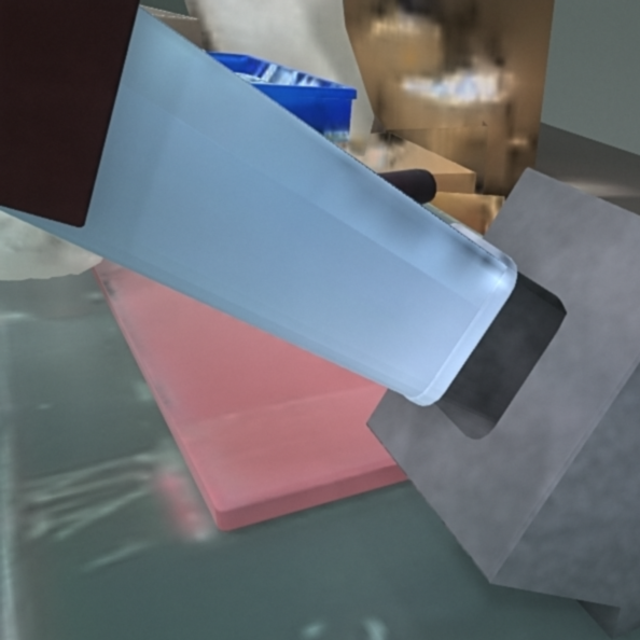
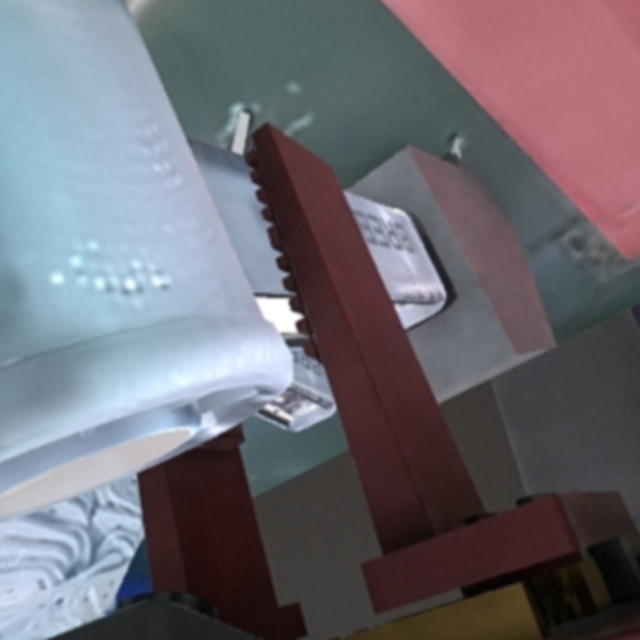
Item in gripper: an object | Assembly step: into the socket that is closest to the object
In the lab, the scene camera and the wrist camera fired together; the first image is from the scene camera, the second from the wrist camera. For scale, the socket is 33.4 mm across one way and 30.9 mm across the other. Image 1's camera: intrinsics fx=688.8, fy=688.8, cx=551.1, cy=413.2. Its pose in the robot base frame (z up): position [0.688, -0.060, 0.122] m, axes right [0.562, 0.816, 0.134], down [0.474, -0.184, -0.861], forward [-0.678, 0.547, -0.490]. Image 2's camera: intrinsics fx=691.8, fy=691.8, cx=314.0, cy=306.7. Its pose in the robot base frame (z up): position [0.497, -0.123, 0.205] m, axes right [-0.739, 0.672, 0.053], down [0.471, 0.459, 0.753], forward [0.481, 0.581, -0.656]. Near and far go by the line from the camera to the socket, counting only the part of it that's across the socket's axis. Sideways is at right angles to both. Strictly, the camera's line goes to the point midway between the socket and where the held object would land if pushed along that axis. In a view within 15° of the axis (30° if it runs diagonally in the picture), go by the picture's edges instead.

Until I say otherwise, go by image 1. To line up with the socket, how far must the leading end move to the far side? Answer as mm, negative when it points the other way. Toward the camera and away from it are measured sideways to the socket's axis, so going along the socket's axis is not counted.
-1.5
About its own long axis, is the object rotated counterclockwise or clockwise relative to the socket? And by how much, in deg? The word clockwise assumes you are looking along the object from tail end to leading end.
1 degree clockwise
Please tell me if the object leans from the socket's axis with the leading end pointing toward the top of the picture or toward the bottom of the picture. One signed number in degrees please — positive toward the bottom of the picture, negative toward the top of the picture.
1
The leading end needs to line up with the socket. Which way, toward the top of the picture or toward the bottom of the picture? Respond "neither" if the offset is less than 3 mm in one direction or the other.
neither
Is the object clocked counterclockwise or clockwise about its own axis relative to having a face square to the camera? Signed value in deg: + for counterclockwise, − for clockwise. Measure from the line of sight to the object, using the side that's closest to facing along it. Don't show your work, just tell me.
-7
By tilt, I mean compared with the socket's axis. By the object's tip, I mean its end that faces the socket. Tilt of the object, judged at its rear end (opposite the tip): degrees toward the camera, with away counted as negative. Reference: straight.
-4°
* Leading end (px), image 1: (446, 315)
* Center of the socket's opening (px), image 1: (486, 346)
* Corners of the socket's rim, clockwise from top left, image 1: (492, 255), (573, 306), (479, 450), (412, 380)
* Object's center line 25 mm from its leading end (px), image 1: (337, 251)
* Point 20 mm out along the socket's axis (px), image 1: (412, 307)
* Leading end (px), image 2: (383, 277)
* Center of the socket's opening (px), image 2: (393, 277)
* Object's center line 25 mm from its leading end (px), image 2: (345, 273)
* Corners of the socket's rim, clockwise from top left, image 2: (333, 255), (410, 202), (461, 301), (377, 348)
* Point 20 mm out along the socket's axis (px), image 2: (362, 275)
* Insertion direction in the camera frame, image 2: [0.54, -0.01, 0.84]
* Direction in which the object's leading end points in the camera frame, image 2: [0.48, 0.01, 0.88]
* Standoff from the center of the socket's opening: 11.4 mm
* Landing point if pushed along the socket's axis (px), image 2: (400, 278)
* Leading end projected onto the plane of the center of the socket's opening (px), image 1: (486, 337)
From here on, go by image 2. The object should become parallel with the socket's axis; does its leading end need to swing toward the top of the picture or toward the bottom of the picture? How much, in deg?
2 degrees up
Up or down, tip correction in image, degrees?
Up 2°
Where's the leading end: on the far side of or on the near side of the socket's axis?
Near side
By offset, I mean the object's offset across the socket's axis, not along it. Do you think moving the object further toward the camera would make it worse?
Yes
